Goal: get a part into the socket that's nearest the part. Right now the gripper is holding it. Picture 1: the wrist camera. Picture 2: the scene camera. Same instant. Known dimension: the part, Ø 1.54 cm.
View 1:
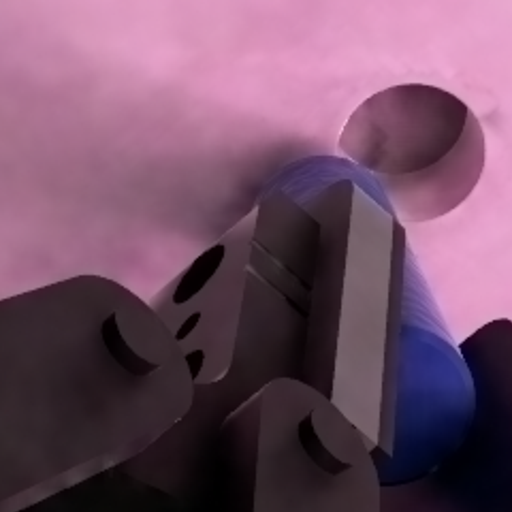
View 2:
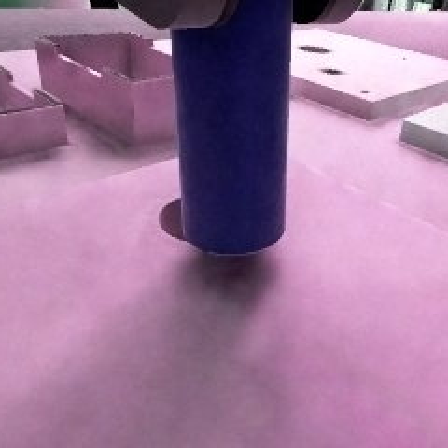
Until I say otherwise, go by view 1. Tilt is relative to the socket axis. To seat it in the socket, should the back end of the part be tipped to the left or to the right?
left
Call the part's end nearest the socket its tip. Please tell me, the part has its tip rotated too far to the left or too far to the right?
Too far to the left.
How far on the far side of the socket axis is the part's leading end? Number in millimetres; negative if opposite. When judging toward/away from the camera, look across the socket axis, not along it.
+3.5
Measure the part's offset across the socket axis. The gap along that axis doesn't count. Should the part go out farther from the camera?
No
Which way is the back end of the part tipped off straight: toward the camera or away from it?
The back end is tipped toward the camera.
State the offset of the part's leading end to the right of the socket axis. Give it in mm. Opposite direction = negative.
-11.2
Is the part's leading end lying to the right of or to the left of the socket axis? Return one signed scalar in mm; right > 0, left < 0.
-11.2
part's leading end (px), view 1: (320, 220)
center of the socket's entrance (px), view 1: (410, 154)
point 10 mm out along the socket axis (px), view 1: (420, 189)
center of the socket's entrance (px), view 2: (207, 215)
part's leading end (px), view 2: (235, 230)
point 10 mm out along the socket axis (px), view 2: (207, 164)
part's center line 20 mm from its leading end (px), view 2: (233, 103)
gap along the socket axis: 4.1 mm
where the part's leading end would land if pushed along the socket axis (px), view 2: (234, 252)
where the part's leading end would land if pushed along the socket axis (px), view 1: (318, 206)
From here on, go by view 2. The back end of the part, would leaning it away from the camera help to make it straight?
No
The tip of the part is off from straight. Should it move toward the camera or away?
away
